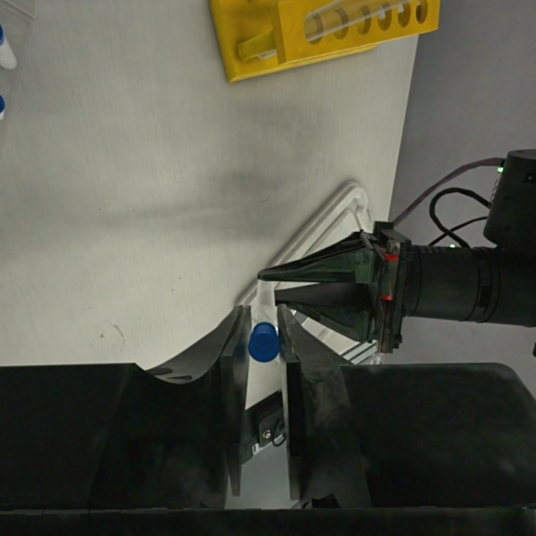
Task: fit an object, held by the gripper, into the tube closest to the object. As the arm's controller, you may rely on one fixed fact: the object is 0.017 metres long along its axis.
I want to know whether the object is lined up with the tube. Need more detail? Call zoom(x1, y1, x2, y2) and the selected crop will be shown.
zoom(220, 260, 320, 360)
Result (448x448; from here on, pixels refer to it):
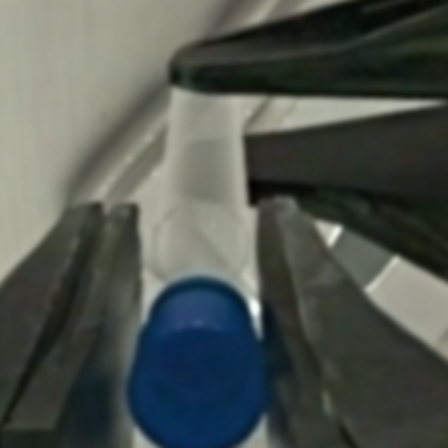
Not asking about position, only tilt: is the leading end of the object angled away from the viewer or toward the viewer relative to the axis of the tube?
Away
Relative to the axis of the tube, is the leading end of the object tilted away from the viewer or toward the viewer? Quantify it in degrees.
4° away
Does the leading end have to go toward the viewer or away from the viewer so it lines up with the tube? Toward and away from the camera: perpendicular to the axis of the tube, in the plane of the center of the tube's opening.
Away
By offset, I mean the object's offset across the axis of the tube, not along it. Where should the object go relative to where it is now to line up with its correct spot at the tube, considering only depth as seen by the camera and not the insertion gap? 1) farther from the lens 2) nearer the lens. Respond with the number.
1
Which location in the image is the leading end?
(200, 321)
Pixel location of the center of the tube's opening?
(202, 247)
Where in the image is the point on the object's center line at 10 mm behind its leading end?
(198, 362)
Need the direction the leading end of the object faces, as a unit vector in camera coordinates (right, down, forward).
[0.01, -0.18, 0.98]
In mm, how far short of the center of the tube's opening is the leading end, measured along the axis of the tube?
29.3 mm
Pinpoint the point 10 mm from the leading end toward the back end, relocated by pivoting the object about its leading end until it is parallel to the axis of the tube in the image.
(199, 368)
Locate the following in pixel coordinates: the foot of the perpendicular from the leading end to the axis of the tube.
(200, 361)
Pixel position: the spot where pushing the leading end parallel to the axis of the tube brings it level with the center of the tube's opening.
(202, 213)
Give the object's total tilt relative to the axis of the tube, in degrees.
4
